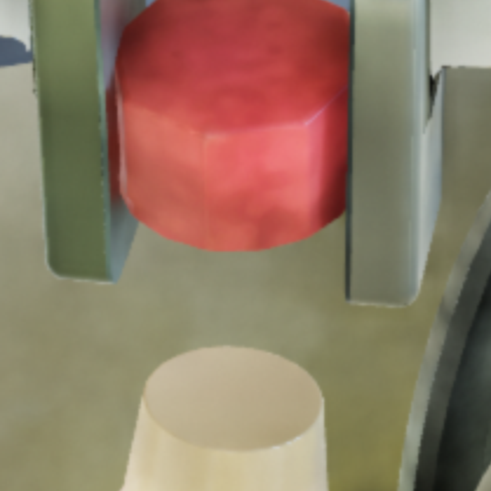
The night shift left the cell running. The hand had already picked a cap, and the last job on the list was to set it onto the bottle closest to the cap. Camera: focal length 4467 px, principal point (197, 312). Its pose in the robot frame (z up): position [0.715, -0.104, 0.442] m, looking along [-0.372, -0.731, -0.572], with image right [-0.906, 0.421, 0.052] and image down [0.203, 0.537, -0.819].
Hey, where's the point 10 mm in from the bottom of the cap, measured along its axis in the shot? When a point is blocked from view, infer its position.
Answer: (237, 89)
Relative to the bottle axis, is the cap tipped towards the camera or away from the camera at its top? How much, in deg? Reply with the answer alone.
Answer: Towards, 6.7 deg
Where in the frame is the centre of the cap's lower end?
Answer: (239, 169)
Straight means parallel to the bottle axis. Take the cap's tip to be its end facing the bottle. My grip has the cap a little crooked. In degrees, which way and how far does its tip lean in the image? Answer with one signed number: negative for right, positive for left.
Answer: -4.3°
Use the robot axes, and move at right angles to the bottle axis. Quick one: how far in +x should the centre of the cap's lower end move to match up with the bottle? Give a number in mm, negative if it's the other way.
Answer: 0.3
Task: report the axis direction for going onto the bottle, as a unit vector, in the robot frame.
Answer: [0.00, 0.00, -1.00]
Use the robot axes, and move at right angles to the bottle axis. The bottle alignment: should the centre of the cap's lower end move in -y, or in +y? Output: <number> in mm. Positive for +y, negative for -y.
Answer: 2.6
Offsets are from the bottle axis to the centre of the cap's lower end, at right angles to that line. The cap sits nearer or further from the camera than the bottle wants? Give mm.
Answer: Further, 2.5 mm.
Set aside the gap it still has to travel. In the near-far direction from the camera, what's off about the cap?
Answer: It's too far from the camera.
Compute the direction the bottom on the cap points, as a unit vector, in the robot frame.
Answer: [-0.12, -0.07, -0.99]
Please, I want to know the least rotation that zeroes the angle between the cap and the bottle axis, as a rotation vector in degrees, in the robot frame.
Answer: [4, -7, 0]
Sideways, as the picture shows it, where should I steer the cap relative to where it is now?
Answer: Further right
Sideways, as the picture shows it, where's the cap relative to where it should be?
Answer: Too far left
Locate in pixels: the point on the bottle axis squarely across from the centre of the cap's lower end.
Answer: (248, 184)
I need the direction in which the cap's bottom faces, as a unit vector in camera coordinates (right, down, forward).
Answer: [0.03, 0.75, 0.66]
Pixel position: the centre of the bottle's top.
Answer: (233, 397)
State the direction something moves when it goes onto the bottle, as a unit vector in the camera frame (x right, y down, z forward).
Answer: [-0.05, 0.82, 0.57]
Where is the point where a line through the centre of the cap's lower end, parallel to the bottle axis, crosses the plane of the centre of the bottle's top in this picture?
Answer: (225, 382)
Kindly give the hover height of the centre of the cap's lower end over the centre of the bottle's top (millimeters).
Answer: 25.6 mm
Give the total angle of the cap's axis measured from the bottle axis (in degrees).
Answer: 8.0 deg
